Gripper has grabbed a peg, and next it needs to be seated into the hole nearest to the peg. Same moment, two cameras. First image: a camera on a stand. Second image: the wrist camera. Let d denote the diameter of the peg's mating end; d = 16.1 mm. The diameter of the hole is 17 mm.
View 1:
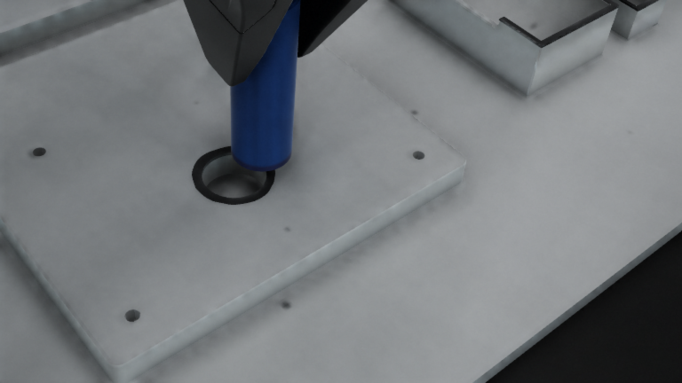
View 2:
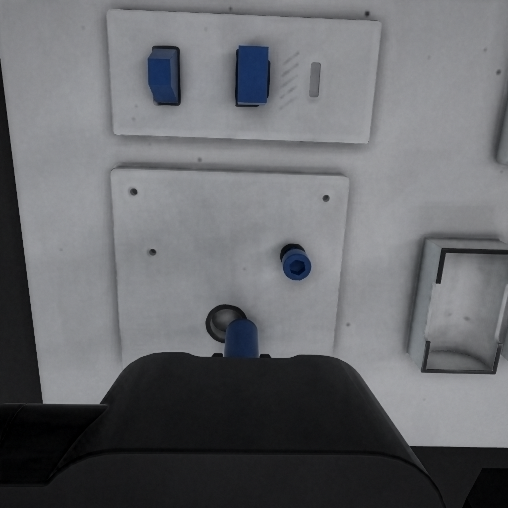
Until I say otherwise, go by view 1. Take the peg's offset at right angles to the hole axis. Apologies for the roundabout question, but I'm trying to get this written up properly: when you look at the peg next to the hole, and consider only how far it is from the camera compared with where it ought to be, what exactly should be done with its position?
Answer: Move it closer to the camera
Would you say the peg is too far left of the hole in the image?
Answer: No
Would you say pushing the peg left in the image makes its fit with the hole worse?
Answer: No
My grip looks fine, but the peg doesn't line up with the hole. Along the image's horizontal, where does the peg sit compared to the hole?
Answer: To the right of it.
